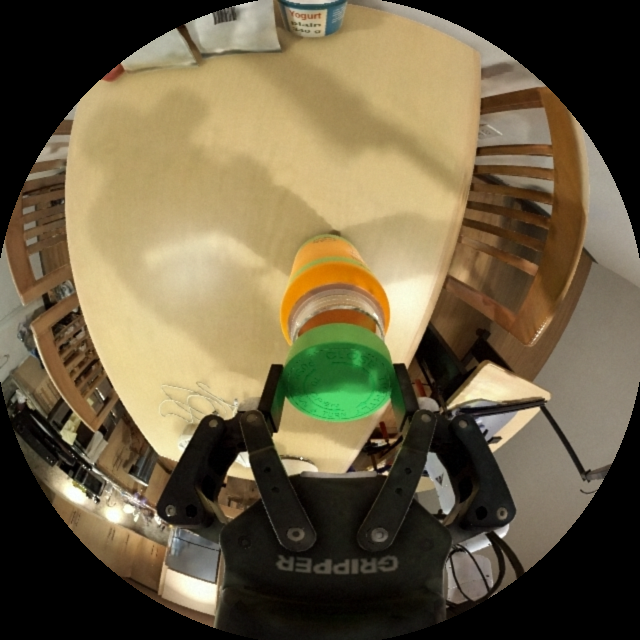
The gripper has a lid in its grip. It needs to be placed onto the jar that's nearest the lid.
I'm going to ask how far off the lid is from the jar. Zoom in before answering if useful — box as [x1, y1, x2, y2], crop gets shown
[270, 280, 420, 430]
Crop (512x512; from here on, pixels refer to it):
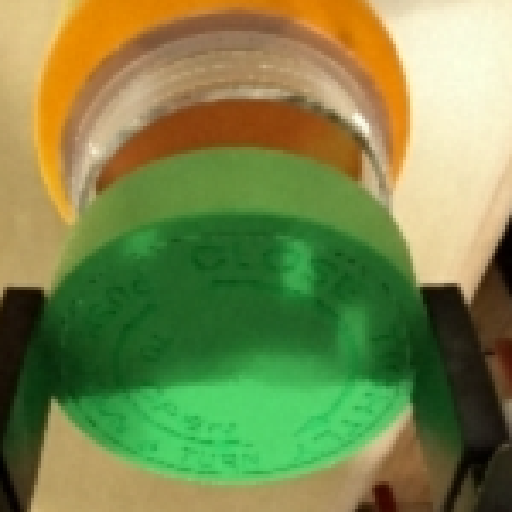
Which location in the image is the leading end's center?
(234, 303)
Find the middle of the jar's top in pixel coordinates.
(236, 232)
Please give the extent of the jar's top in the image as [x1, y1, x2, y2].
[75, 88, 391, 345]
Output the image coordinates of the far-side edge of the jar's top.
(250, 344)
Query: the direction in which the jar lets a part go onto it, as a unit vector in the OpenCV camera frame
[-0.02, -0.49, 0.87]
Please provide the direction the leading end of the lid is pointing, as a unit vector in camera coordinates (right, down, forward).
[0.06, -0.49, 0.87]
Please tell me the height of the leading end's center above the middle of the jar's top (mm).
7.2
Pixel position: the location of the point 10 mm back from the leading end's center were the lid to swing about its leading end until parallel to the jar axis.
(238, 339)
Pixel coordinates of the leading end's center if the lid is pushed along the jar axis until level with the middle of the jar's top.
(231, 279)
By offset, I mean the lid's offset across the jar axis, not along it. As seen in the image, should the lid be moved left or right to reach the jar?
Right
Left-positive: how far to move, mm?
-2.1 mm
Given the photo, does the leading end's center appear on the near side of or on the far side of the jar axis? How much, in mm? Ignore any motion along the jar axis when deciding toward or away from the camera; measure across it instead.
11.7 mm to the far side
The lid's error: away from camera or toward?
Away from the camera.
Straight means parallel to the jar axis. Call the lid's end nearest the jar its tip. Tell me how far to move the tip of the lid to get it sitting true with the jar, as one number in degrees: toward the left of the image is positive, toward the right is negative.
4.3°
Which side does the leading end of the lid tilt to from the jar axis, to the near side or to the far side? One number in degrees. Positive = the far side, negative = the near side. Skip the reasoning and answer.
+0.7
